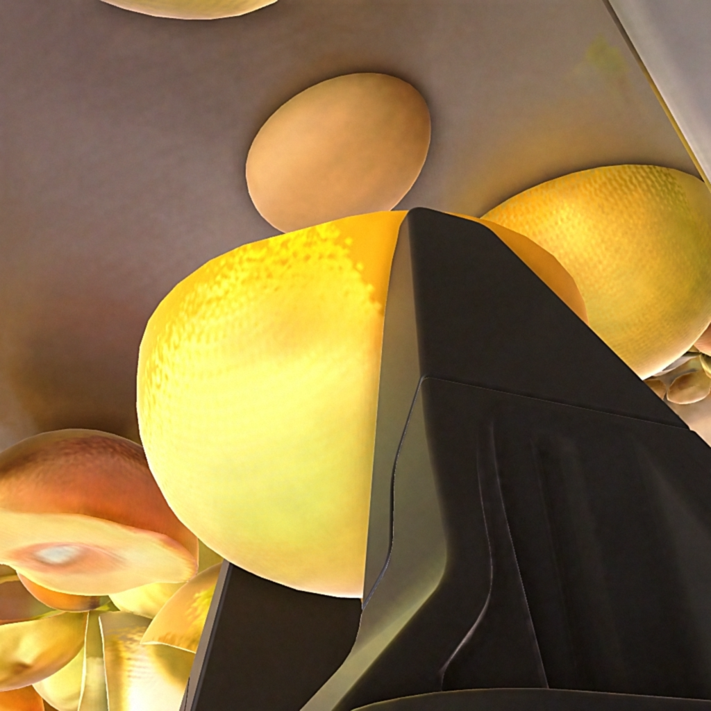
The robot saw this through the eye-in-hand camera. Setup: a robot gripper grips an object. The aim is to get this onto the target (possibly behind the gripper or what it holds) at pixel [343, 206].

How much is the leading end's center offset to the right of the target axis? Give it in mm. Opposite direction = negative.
0.7
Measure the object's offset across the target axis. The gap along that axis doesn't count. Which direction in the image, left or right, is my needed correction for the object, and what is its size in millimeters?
Left, 0.7 mm
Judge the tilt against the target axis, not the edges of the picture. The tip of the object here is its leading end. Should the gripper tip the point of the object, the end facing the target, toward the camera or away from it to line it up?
Toward the camera
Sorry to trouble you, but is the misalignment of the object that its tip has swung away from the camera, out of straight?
Yes
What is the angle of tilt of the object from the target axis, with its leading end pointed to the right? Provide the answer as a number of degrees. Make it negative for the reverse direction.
1
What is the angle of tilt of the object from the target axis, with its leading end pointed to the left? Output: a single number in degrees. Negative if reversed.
-1
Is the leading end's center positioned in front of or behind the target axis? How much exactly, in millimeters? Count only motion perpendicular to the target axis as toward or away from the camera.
4.3 mm in front
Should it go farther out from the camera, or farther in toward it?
Farther out from the camera, 4.3 mm.
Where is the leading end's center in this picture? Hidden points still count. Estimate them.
[365, 366]
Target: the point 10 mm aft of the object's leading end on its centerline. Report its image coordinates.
[371, 422]
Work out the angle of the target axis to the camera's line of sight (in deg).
47
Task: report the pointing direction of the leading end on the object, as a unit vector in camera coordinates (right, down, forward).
[-0.07, -0.79, 0.60]
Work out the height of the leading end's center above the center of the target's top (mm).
36.2
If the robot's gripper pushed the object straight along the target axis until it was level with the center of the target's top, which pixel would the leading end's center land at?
[345, 188]
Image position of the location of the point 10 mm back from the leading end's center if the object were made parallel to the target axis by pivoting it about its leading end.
[372, 425]
